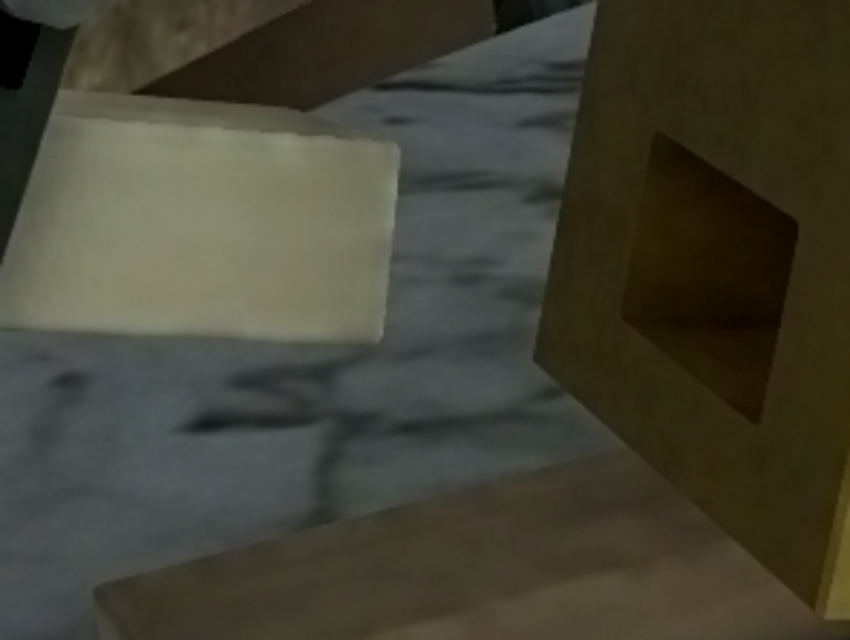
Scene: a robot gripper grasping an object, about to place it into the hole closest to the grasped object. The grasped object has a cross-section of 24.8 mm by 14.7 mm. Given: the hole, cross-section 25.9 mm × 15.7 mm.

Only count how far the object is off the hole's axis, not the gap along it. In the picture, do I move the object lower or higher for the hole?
Move it lower in the picture.

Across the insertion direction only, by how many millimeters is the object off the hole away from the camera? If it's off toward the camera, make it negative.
+10.3 mm

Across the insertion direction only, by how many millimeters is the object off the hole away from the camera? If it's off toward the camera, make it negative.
+10.3 mm

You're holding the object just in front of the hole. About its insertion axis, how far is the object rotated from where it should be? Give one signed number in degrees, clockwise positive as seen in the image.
-9°
